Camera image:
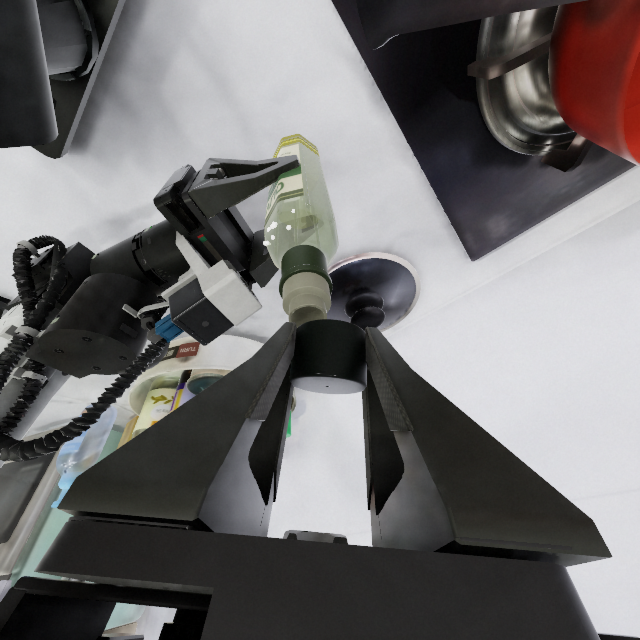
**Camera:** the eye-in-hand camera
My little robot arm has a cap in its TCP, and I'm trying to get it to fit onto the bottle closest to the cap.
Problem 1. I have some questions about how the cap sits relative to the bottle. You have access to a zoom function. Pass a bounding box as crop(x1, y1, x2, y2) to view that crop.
crop(230, 260, 400, 430)
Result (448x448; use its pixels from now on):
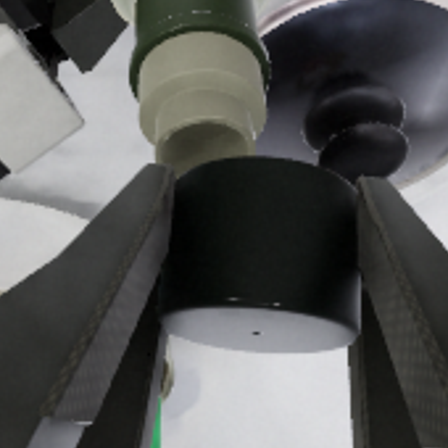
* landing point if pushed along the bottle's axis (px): (254, 130)
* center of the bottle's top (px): (206, 154)
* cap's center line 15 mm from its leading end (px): (259, 287)

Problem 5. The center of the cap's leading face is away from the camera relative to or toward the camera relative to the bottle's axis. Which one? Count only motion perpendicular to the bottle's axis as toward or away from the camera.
toward
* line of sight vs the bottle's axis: 48°

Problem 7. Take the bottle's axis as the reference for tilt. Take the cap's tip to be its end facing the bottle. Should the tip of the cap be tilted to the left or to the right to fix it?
The tip should be tilted to the left.
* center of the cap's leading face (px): (265, 198)
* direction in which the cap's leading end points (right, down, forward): [0.08, -0.89, 0.46]
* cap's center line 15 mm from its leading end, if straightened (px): (278, 277)

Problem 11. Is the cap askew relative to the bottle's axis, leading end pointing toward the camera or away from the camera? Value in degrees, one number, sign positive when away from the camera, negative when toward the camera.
-14

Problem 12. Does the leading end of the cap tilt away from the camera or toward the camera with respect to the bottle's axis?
toward
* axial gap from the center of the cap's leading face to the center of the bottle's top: 15.4 mm
